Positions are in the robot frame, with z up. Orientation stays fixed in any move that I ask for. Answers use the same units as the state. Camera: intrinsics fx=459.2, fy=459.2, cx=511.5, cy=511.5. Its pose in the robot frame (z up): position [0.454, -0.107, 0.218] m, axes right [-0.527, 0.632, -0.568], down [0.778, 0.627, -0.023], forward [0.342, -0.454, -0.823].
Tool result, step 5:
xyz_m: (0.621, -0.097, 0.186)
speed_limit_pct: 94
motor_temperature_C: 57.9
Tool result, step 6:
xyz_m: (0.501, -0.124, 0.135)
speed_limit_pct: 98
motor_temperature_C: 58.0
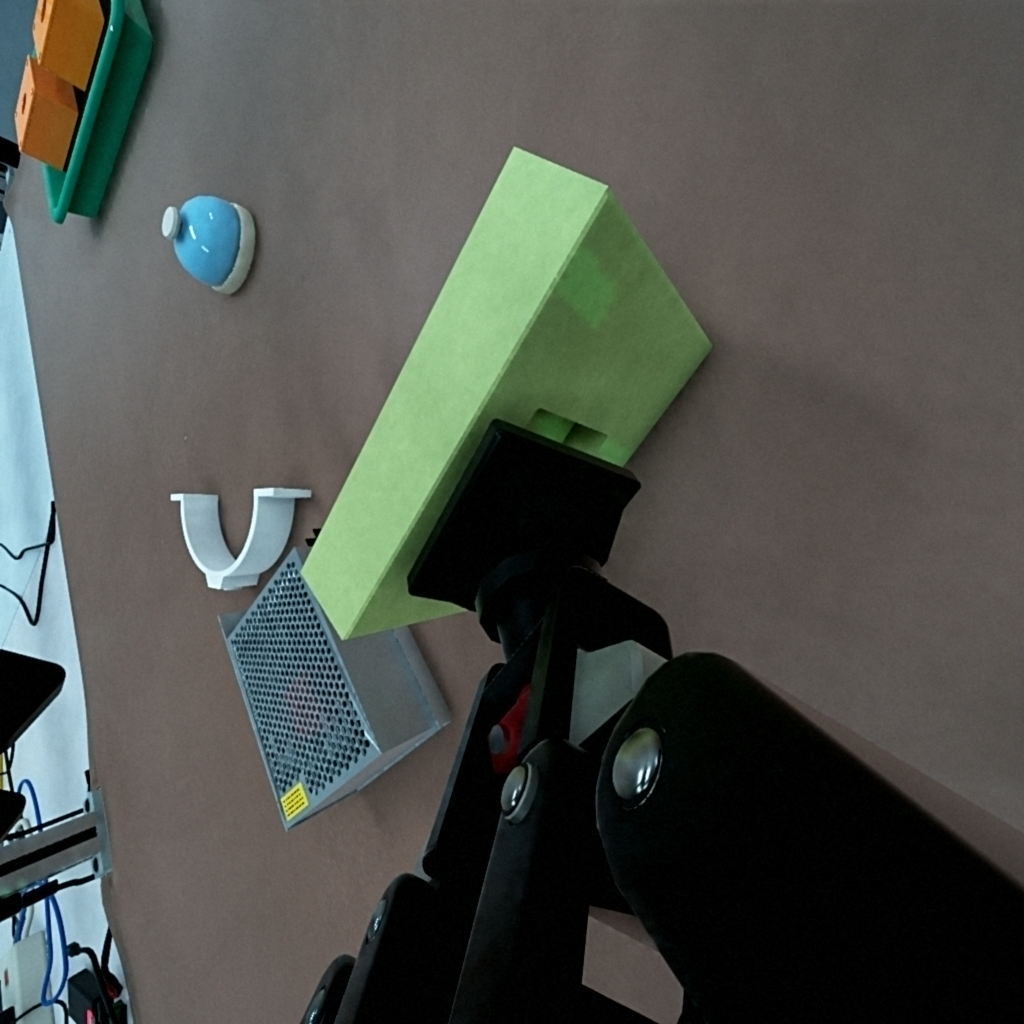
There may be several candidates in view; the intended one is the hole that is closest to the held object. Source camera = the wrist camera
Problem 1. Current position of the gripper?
(0.501, -0.124, 0.135)
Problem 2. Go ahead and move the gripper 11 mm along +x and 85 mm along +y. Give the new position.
(0.512, -0.039, 0.135)
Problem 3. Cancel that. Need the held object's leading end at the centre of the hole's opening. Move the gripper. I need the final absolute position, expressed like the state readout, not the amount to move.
(0.502, -0.137, 0.113)
